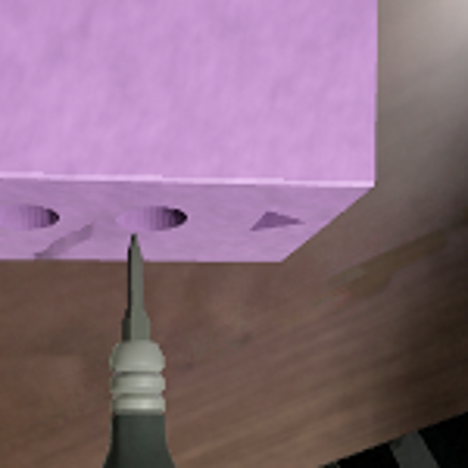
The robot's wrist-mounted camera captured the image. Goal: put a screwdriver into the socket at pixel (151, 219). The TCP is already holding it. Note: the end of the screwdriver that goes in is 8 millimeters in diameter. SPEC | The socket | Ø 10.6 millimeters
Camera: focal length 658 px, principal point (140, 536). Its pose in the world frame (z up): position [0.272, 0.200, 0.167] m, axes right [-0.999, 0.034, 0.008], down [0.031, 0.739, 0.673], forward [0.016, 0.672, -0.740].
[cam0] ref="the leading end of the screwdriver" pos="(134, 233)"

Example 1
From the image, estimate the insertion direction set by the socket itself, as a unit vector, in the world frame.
[0.00, -0.82, -0.57]
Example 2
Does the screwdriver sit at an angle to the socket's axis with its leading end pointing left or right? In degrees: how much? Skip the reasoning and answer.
Right, 0.8°
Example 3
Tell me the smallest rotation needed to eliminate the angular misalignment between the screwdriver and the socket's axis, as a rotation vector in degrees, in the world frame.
[0, 0, 1]
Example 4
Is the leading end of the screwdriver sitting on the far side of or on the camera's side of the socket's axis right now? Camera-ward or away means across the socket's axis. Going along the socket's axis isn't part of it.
Camera's side
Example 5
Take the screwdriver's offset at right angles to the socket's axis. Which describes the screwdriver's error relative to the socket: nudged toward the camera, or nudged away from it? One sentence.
It's nudged toward the camera.
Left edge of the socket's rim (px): (116, 221)
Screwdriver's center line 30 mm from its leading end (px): (138, 450)
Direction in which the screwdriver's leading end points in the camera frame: [-0.02, -0.99, -0.13]
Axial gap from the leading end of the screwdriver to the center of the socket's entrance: 4 mm
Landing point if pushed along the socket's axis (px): (133, 202)
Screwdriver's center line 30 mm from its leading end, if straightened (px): (141, 450)
